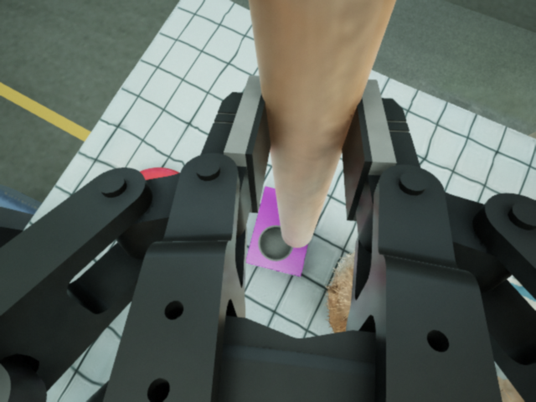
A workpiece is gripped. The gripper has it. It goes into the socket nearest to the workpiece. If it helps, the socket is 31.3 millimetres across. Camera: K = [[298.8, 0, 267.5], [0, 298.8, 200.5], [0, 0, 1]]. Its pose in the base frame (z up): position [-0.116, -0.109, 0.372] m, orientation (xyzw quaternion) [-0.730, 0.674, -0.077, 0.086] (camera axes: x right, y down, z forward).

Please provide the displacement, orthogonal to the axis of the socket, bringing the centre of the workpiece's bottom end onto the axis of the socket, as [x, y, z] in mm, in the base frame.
[-8.3, 17.6, 0.0]
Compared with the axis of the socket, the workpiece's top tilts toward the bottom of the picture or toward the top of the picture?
Up
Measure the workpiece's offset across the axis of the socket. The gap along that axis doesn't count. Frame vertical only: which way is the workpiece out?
Toward the top
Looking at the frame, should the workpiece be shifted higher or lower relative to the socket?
Lower
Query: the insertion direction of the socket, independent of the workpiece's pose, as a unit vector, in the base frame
[0.00, 0.00, -1.00]
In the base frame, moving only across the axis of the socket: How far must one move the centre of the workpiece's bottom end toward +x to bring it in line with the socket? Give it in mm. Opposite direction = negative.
-8.3
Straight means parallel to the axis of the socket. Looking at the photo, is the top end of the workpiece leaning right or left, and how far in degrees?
Left, 3.9°
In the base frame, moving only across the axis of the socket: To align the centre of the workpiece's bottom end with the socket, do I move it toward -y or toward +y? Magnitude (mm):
17.6 mm +y
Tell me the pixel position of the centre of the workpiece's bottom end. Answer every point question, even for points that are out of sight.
(296, 232)
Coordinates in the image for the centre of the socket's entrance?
(275, 243)
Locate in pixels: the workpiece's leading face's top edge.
(296, 217)
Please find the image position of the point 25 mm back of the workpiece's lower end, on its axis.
(297, 226)
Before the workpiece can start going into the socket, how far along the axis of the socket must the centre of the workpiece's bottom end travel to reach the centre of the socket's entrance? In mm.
Unclear when looking along the axis: roughly 13 to 43 mm. A side view would help.
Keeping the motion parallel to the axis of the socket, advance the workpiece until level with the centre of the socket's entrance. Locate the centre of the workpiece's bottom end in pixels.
(294, 235)
